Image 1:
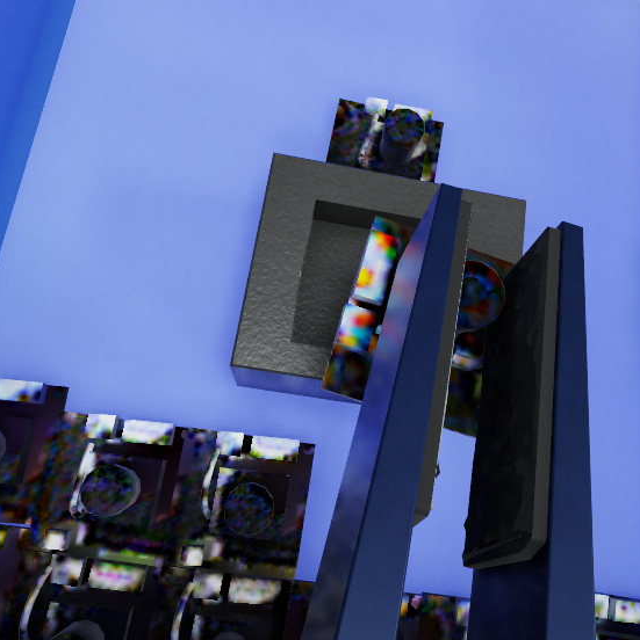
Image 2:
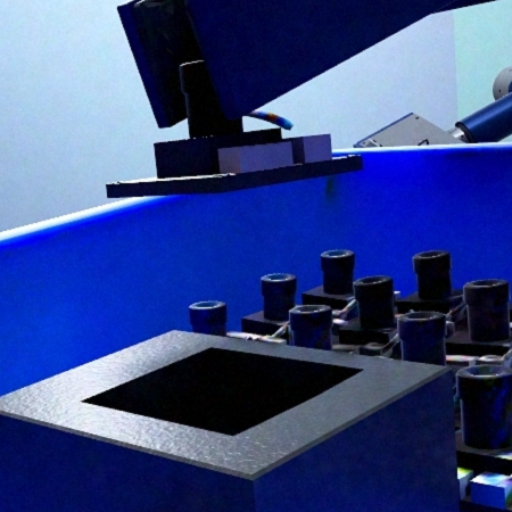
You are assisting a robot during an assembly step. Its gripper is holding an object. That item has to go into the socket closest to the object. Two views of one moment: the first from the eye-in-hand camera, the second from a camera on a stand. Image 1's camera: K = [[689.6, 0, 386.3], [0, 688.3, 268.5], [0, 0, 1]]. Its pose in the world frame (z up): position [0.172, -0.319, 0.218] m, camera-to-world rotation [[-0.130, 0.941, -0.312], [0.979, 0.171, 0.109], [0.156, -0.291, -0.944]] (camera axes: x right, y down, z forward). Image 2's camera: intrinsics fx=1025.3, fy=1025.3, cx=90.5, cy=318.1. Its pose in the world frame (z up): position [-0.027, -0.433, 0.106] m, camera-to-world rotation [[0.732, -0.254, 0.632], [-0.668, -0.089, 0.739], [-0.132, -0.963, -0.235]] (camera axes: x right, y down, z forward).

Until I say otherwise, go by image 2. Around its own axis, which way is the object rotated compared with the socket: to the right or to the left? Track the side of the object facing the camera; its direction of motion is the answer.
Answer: left
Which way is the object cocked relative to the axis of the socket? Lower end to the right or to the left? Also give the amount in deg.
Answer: 0°
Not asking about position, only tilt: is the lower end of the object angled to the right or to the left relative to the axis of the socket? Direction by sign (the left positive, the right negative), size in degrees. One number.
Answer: 0
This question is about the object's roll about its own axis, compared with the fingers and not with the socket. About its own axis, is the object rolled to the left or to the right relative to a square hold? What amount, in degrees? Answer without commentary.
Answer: left, 3°
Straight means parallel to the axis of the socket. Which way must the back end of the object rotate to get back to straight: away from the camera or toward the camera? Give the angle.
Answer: Toward the camera, 4°
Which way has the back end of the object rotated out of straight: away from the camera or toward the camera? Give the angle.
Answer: Away from the camera, 4°
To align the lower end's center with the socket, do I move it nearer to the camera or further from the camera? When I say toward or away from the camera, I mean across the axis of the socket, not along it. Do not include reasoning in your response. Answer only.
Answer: nearer
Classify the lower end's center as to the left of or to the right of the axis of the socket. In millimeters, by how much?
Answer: right, 6.2 mm
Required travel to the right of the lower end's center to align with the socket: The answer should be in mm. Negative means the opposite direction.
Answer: -6.2
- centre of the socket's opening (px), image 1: (376, 280)
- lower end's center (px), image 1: (432, 329)
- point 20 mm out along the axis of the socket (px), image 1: (388, 258)
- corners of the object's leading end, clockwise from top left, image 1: (373, 219), (534, 275), (493, 444), (319, 389)
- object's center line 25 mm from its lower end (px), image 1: (468, 309)
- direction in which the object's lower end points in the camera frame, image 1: [-0.19, 0.23, 0.95]
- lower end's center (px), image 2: (231, 184)
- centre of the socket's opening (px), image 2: (222, 385)
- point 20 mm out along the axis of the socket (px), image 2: (211, 288)
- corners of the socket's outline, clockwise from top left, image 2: (79, 401), (210, 347), (367, 369), (236, 436)
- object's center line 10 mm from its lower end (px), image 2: (227, 136)
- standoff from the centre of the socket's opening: 36.9 mm
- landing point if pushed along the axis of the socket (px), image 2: (248, 352)
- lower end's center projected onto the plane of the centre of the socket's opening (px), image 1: (401, 359)
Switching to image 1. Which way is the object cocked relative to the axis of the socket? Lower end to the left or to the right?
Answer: left
